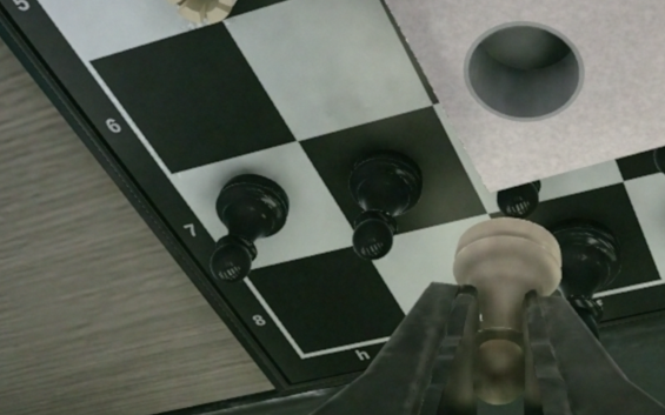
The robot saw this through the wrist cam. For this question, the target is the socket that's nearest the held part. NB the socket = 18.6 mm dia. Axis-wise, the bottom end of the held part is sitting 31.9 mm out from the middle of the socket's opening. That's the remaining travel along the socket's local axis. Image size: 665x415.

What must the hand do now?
Swing the held part's tail end 10 deg closer to the camera, pivoting on its leading end. Move the held part 9.9 mm closer to the camera. Then push it straight in.
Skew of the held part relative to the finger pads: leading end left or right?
right
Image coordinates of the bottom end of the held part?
(508, 248)
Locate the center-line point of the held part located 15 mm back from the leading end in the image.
(501, 335)
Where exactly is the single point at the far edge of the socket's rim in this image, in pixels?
(520, 117)
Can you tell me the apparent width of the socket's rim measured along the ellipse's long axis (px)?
112
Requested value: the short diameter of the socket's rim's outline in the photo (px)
92
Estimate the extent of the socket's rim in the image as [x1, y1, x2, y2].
[468, 25, 579, 117]
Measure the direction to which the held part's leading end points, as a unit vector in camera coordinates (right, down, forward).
[0.05, -0.74, 0.67]
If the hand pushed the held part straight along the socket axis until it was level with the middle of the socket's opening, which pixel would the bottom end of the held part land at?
(519, 120)
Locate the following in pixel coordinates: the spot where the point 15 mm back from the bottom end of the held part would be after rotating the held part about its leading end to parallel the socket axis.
(502, 324)
